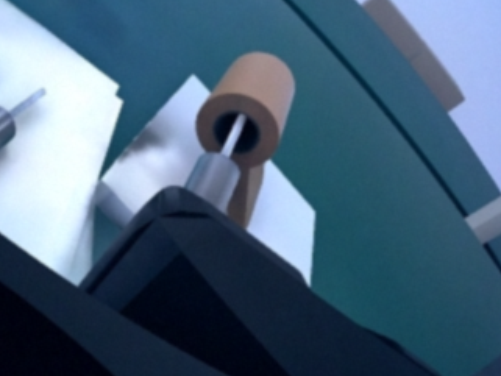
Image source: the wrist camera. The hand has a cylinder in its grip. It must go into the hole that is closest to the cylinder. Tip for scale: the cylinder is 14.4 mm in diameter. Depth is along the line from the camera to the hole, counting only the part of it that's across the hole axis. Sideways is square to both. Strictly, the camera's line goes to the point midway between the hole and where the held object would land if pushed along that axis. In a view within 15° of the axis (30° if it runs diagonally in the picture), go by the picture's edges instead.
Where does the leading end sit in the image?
(242, 116)
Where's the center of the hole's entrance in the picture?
(236, 132)
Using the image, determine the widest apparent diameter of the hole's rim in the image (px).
43
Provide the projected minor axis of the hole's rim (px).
37
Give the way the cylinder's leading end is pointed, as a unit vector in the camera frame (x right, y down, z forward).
[0.32, -0.72, 0.61]
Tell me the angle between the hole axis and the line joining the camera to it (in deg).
31
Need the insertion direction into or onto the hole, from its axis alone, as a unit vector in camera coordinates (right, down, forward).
[0.26, -0.56, 0.79]
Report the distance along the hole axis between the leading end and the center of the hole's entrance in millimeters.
1 mm
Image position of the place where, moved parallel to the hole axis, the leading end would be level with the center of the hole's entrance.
(243, 115)
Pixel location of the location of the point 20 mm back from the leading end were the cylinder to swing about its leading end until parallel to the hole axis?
(229, 143)
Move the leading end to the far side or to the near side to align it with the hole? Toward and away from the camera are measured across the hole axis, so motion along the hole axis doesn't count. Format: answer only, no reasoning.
Far side
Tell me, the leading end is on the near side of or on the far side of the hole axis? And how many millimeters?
8 mm to the near side
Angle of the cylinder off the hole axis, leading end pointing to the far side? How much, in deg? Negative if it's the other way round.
-14
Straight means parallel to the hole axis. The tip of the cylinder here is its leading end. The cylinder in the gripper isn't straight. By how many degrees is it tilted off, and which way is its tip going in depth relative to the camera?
14°, tip toward the camera
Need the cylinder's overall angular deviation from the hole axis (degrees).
14
